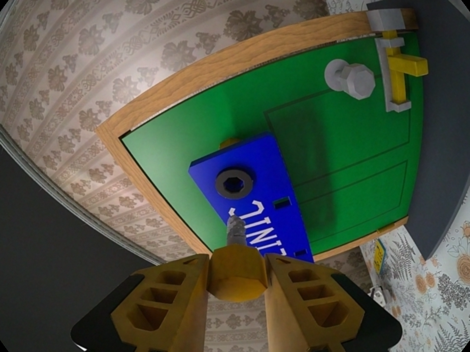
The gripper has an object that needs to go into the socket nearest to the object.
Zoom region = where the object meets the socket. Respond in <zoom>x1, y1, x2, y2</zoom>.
<zoom>180, 160, 310, 290</zoom>
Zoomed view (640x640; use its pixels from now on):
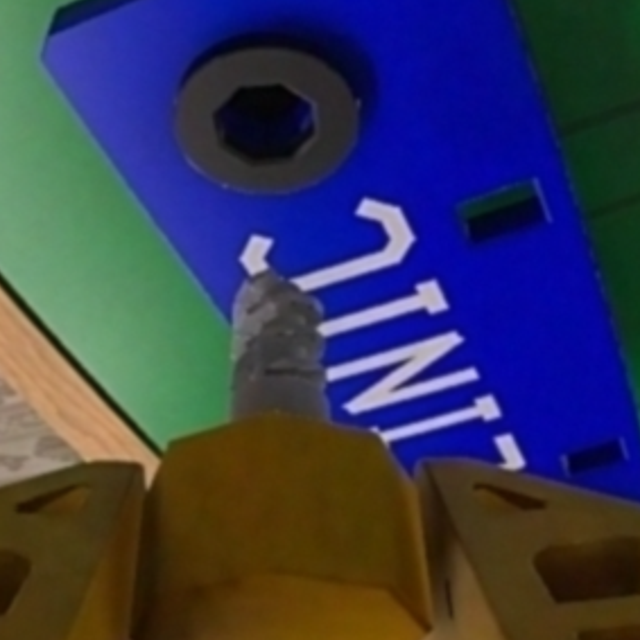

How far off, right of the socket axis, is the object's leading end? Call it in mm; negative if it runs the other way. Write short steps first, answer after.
Leading end at [277, 295], socket at [266, 125]
Gap along the axis ≈ 21.8 mm
Pushed straight in, it lands at [277, 174]
Its miss has a component of 10.7 px right
Scale that way ≈ 7.68 px/mm
Offset = 10.7 / 7.68 = 1.4 mm
=> 1.4

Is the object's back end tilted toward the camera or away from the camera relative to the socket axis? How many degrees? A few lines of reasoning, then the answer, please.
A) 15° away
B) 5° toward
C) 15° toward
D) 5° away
If it were straight, the object would be seen about 48° from end-on
It's seen about 43° from end-on
Its back end leans 48 - 43 = 5° toward the camera, so its leading end points away from the camera
=> B

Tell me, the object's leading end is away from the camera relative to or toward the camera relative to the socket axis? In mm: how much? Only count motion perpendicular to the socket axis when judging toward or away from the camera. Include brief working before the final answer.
Leading end at [277, 295], socket at [266, 125]
Gap along the axis ≈ 21.8 mm
Pushed straight in, it lands at [277, 174]
Its miss has a component of 48.3 px away from the camera
Scale that way ≈ 5.92 px/mm
Offset = 48.3 / 5.92 = 8.2 mm
=> 8.2 mm away
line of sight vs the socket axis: 38°
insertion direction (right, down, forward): [0.00, -0.57, 0.82]
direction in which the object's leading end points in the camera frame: [0.00, -0.50, 0.87]
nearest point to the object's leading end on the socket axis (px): [265, 246]
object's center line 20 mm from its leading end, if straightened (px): [278, 437]
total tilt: 5°
